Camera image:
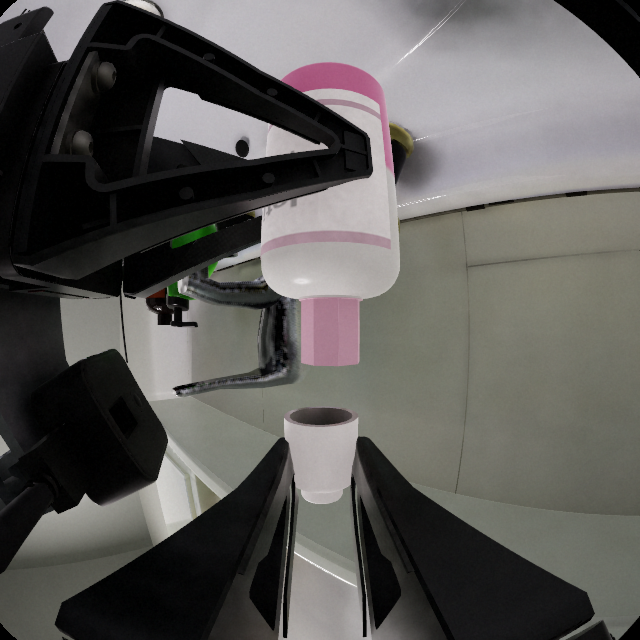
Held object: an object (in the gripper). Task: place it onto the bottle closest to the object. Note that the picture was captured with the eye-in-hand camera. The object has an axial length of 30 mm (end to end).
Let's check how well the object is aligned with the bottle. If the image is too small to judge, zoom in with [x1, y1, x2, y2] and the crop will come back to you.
[180, 330, 420, 570]
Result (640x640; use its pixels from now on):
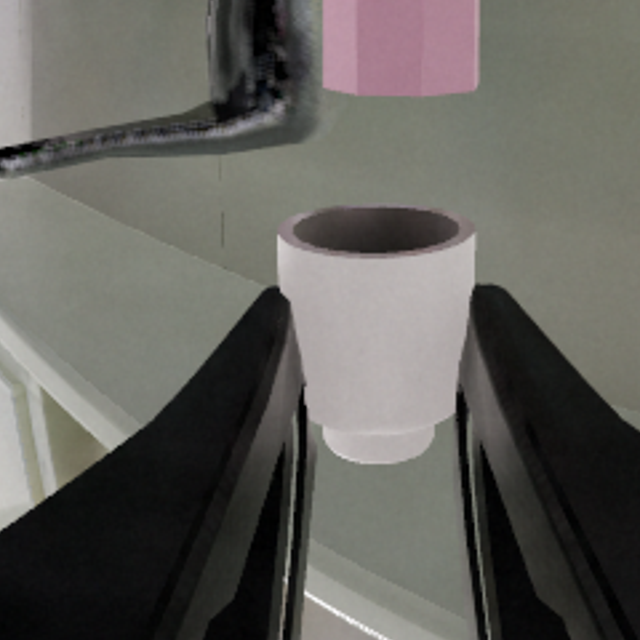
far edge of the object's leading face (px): [377, 203]
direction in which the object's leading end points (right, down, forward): [-0.01, -1.00, 0.03]
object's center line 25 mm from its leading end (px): [378, 409]
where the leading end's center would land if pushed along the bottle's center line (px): [375, 87]
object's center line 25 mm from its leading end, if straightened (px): [376, 408]
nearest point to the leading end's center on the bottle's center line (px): [403, 226]
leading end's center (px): [376, 227]
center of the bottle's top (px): [403, 86]
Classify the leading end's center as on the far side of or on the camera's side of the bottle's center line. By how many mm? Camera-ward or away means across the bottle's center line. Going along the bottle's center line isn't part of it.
Unclear from this view: probably between 3.0 mm to the camera's side and 8.0 mm to the far side. I'd look again from closer, or from another side.
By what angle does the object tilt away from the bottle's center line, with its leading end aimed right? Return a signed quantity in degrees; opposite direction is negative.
0
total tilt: 1°
